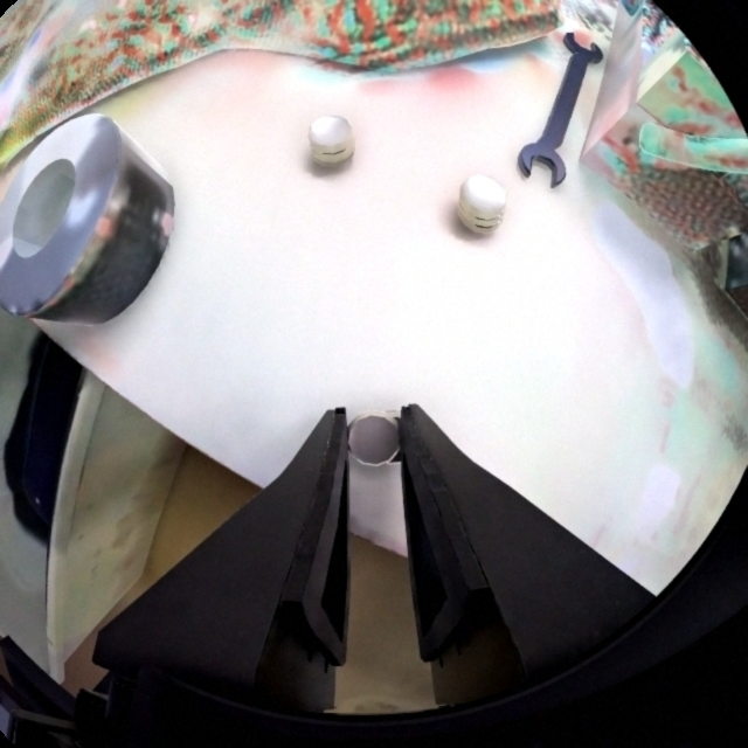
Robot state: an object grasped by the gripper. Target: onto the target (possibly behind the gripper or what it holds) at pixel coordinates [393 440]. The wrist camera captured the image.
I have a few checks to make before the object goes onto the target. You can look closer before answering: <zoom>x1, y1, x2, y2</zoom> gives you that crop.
<zoom>280, 350, 440, 510</zoom>
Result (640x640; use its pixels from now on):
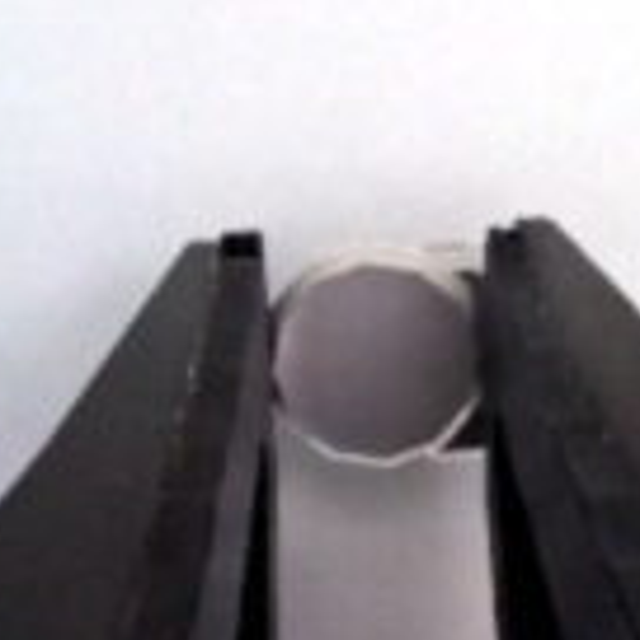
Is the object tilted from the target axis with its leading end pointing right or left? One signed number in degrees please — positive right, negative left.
-1
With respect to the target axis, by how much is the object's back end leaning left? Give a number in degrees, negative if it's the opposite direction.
-1
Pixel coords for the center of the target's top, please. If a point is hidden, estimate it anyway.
[456, 362]
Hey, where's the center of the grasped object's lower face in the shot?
[374, 347]
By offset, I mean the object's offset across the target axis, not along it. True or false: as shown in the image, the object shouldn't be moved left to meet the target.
True
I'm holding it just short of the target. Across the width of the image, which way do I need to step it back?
To the right.
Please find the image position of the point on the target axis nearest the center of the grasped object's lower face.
[459, 370]
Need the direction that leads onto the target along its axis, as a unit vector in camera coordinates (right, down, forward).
[0.00, -0.01, 1.00]
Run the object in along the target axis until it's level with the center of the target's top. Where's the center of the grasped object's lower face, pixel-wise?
[374, 340]
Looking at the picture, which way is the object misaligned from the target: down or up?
Up
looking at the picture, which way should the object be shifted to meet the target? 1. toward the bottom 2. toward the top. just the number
1
